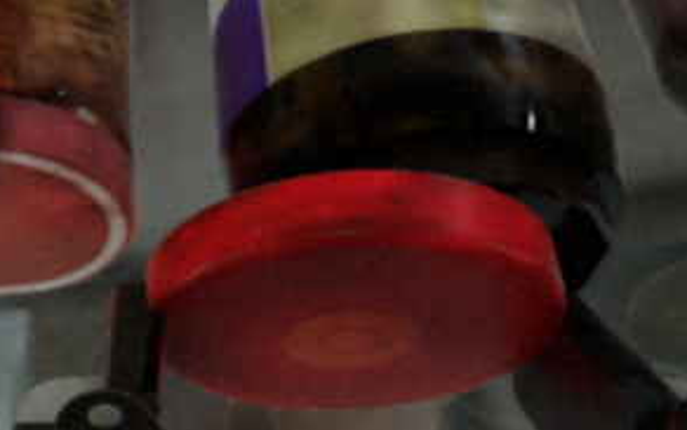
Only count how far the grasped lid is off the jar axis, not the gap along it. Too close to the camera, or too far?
Too close.
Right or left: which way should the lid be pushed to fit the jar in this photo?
It should be pushed to the right.
